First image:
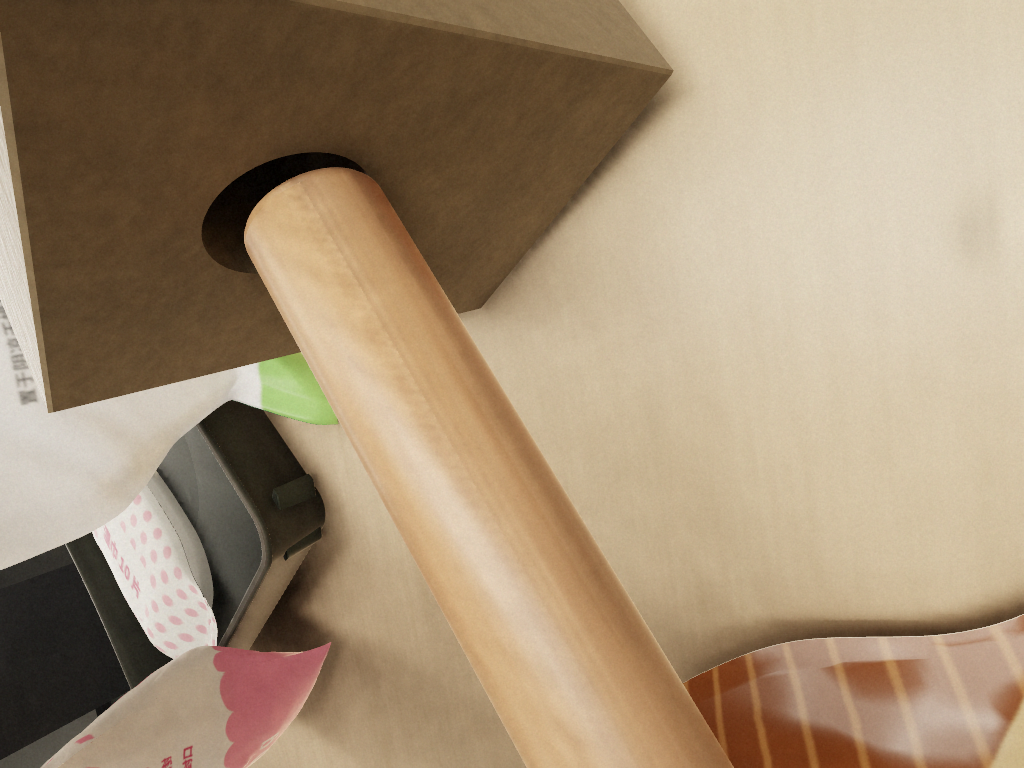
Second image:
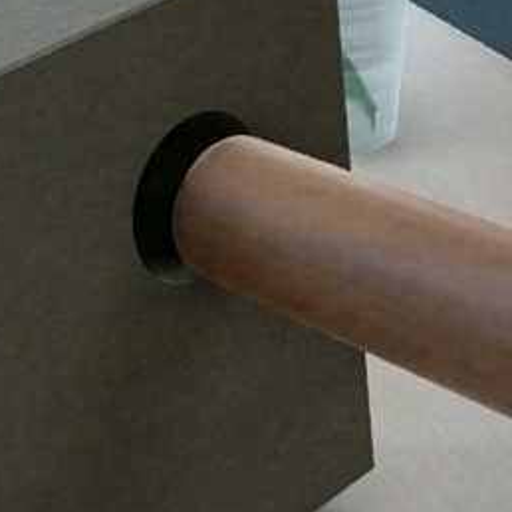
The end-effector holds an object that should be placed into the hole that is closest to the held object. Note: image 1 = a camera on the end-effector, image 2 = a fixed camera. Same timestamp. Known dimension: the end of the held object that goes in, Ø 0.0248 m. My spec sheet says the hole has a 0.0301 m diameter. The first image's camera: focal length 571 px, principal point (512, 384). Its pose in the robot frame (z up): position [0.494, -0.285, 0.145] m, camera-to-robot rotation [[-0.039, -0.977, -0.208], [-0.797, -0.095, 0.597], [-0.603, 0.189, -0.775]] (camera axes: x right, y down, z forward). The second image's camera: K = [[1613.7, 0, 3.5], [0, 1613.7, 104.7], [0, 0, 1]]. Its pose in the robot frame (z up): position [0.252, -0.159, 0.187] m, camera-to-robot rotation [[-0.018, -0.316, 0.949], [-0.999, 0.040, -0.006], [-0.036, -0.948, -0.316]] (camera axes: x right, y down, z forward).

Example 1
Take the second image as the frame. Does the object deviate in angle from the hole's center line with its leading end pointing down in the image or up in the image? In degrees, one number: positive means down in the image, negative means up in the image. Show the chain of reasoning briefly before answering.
Leading end at (220, 203)
50 mm back along its center line: (466, 304)
If it were straight, that would be at (469, 297)
The difference has a component of 7.2 px down in the image
At about 6.92 px/mm, that's 7.2 / 6.92 = 1.0 mm
Its tail end leans asin(1.0 / 50) = 1° that way, so its leading end points up in the image
Answer: -1
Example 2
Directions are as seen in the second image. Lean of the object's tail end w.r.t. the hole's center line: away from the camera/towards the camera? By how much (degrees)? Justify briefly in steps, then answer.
If it were straight, the object would be seen about 50° from end-on
It's seen about 49° from end-on
Its tail end leans 50 - 49 = 1° towards the camera, so its leading end points away from the camera
Answer: Towards, 1°
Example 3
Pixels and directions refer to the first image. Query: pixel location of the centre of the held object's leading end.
(312, 214)
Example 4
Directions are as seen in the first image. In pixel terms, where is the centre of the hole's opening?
(293, 218)
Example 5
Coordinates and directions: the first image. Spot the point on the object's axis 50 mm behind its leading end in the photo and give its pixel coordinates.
(457, 465)
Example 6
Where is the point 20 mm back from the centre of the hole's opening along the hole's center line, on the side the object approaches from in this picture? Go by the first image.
(345, 311)
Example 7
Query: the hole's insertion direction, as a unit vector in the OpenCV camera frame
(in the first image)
[-0.51, -0.83, 0.20]
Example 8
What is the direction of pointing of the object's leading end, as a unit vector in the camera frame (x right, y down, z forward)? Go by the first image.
[-0.51, -0.84, 0.18]
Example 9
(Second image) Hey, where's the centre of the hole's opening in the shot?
(198, 198)
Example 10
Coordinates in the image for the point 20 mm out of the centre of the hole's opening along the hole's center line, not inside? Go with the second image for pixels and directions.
(288, 232)
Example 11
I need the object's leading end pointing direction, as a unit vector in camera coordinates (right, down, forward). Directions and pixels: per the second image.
[-0.61, -0.24, 0.75]
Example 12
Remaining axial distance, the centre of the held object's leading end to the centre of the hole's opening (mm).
1.9 mm
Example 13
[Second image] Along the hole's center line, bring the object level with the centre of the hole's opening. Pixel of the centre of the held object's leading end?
(212, 200)
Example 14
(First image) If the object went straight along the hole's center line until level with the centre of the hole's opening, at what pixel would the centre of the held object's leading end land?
(307, 205)
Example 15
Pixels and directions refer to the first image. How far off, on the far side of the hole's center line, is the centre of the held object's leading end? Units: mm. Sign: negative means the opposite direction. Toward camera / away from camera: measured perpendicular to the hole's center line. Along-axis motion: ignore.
-1.6
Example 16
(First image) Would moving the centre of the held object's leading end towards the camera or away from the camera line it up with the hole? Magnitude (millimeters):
Away, 1.6 mm
